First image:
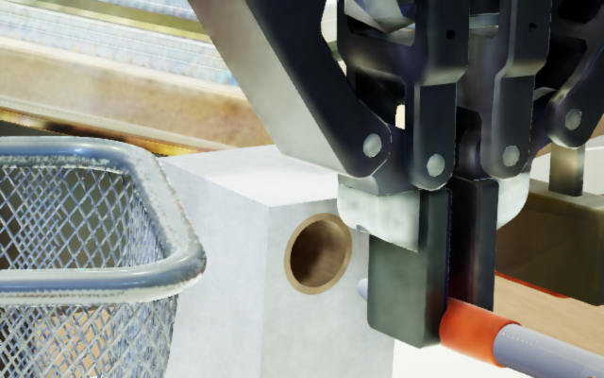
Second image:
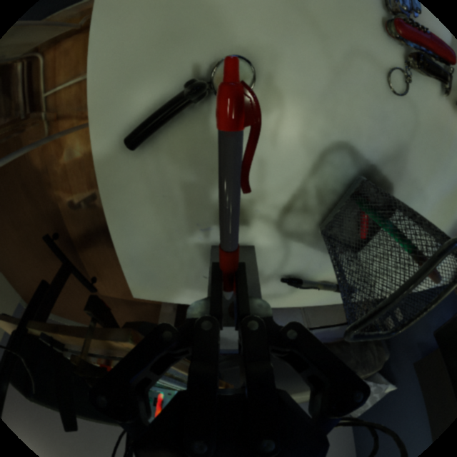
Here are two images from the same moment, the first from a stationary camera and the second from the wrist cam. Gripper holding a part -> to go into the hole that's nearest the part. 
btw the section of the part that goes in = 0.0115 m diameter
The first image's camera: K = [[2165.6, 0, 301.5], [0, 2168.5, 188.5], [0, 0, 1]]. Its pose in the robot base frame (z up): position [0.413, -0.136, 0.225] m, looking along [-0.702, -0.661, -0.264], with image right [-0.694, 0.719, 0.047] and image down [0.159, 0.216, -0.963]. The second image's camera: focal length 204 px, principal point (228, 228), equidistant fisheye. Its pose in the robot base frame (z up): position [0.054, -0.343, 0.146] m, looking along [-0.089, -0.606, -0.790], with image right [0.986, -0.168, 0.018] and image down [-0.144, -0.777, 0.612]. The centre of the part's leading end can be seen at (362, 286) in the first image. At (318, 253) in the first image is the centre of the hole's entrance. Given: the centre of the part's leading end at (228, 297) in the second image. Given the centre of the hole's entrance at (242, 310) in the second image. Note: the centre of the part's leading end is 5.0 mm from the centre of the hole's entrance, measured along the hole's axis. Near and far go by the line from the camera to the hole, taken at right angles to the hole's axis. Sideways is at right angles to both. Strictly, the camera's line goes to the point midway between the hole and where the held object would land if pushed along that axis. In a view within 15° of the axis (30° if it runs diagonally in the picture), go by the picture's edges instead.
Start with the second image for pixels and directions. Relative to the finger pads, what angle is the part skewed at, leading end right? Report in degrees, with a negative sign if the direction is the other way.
0

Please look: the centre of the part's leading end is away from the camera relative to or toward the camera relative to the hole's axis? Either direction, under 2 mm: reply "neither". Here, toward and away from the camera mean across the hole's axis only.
away

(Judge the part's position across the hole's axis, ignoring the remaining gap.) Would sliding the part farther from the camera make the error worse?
Yes

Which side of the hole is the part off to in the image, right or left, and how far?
Left, 11.1 mm

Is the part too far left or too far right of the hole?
left

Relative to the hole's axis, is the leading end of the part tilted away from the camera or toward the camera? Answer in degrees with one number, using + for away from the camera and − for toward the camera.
2

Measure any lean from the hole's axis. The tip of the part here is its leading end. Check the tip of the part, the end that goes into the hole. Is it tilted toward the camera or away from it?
Away from it

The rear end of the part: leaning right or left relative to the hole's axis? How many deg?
0 degrees

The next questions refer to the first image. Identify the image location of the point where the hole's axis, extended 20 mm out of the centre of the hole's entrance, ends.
(368, 276)

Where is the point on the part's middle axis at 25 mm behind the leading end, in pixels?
(427, 311)

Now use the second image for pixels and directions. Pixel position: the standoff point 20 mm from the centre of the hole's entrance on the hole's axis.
(244, 295)

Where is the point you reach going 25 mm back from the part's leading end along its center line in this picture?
(228, 277)

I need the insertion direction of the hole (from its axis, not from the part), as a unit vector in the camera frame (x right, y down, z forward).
[-0.01, 0.79, 0.61]

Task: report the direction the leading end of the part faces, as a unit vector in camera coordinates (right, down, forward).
[-0.01, 0.76, 0.64]

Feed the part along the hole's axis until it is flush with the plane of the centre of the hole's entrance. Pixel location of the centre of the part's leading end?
(227, 301)

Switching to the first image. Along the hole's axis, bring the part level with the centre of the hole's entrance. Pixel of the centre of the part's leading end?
(350, 281)
